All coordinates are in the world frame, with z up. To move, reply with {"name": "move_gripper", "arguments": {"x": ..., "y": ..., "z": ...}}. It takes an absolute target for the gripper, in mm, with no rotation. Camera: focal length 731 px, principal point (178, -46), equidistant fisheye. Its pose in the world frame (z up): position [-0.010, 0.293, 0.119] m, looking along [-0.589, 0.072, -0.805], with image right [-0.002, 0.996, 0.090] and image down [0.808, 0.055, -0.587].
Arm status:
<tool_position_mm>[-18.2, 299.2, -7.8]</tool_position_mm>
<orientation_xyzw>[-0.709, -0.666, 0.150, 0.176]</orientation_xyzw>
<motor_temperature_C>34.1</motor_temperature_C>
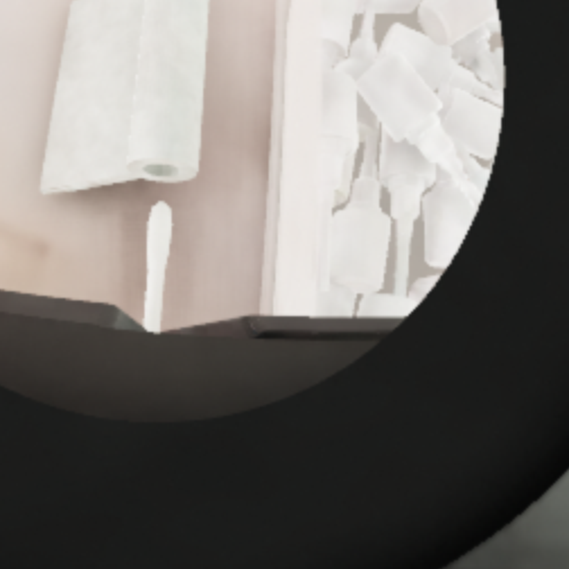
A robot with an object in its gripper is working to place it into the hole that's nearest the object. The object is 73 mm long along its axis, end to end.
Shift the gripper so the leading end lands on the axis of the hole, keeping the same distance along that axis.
{"name": "move_gripper", "arguments": {"x": -18.2, "y": 298.5, "z": -3.0}}

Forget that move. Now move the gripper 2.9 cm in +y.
{"name": "move_gripper", "arguments": {"x": -18.2, "y": 328.2, "z": -7.8}}
